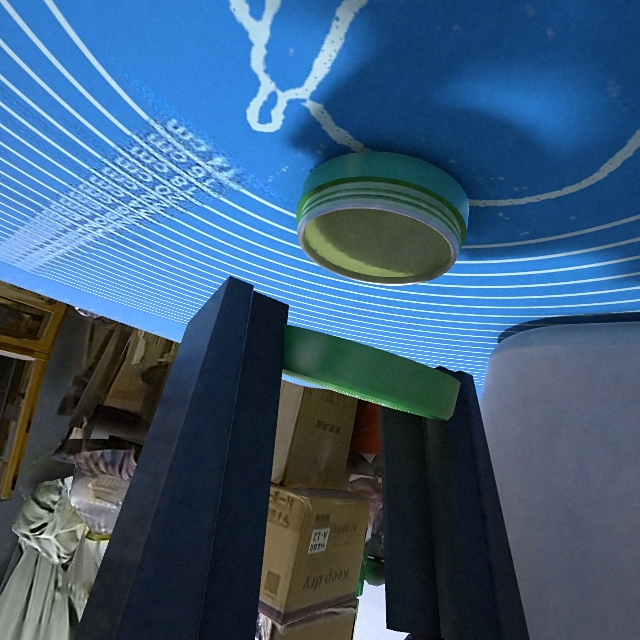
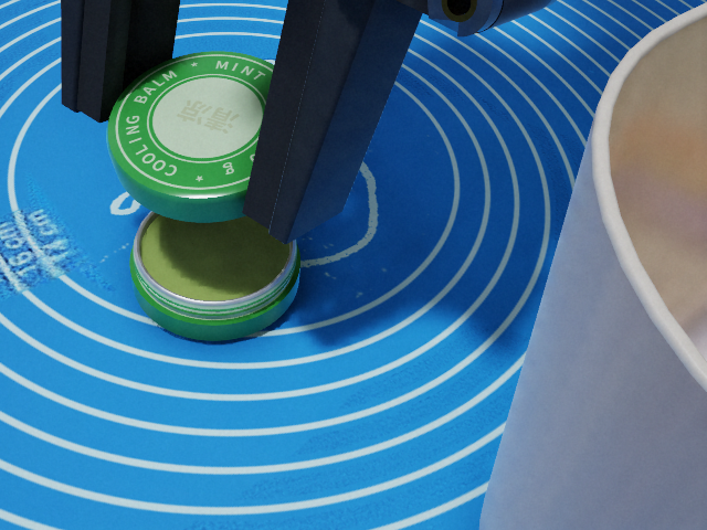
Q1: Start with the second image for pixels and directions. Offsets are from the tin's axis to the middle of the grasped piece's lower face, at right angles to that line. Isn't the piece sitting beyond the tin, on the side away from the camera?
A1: Yes
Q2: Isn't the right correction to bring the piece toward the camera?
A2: Yes
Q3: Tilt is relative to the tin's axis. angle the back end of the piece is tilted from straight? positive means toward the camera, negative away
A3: +6.9°
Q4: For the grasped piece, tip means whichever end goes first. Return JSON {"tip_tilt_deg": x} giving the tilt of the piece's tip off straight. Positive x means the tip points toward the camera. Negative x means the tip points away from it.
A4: {"tip_tilt_deg": -6.9}
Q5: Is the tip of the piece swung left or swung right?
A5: It's swung right.
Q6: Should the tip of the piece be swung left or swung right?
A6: It should be swung left.
